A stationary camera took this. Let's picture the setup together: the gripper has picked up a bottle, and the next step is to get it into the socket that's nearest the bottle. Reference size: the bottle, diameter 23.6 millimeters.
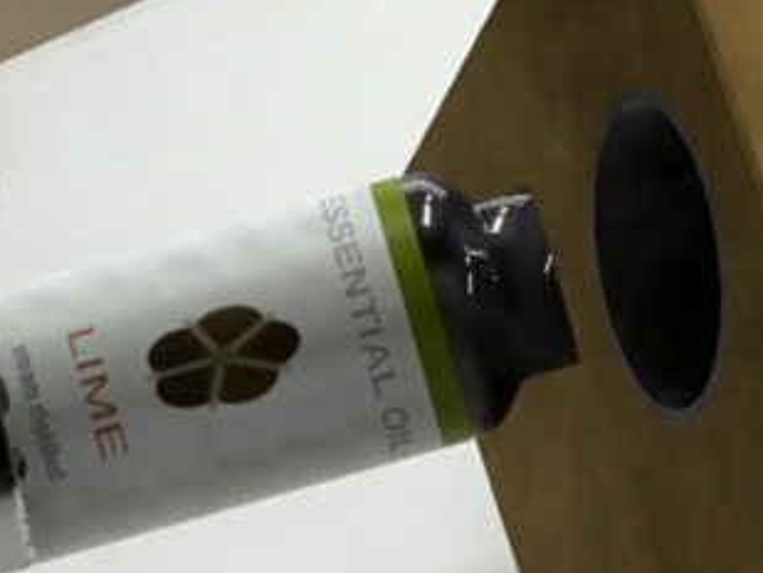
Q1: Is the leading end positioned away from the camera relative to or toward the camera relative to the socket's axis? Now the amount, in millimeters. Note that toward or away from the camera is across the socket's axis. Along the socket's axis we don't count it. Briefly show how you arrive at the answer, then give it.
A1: Leading end at (554, 274), socket at (656, 255)
Gap along the axis ≈ 9.5 mm
Pushed straight in, it lands at (655, 259)
Its miss has a component of 2.4 px away from the camera
Scale that way ≈ 4.45 px/mm
Offset = 2.4 / 4.45 = 0.5 mm
=> Away, 0.5 mm

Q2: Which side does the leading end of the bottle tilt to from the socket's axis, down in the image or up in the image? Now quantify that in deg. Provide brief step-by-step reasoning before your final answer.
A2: Leading end at (554, 274)
30 mm back along its center line: (219, 369)
If it were straight, that would be at (230, 320)
The difference has a component of 47.6 px down in the image
At about 11.69 px/mm, that's 47.6 / 11.69 = 4.1 mm
Its rear end leans asin(4.1 / 30) = 8° that way, so its leading end points up in the image
=> Up, 8°

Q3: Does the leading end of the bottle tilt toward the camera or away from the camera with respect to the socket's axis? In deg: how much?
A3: Toward, 21°

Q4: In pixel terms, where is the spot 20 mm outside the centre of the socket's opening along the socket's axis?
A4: (443, 286)

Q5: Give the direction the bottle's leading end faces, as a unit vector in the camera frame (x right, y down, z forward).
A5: [0.96, -0.27, 0.00]

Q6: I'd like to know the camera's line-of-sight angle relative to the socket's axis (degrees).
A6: 67°
